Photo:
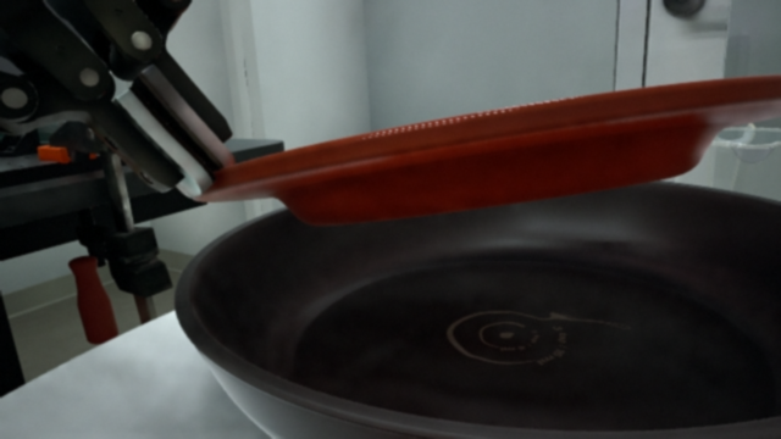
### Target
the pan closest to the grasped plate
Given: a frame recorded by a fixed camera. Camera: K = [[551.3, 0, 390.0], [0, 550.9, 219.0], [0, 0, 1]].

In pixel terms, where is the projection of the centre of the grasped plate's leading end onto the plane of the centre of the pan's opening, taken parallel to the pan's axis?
(488, 241)

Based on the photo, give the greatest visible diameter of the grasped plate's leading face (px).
385

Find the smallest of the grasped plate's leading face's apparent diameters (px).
14

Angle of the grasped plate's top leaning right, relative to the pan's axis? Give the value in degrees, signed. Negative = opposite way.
-7

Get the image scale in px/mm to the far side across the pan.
0.6

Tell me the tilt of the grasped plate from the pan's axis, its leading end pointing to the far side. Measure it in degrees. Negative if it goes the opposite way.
-11

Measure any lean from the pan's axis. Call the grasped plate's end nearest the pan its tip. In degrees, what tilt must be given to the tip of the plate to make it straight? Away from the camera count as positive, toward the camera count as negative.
+11°

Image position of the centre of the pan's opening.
(514, 236)

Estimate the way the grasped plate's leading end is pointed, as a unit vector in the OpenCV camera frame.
[0.15, 0.99, 0.04]

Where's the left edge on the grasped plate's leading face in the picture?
(318, 224)

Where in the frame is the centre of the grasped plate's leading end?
(487, 200)

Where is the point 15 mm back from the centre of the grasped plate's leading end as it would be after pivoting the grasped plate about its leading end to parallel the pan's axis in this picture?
(487, 168)

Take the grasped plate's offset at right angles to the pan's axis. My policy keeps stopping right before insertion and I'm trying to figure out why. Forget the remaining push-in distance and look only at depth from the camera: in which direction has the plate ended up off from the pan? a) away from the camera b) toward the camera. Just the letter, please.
b

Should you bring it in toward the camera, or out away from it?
Out away from it

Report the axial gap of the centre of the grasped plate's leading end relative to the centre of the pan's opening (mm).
20.3
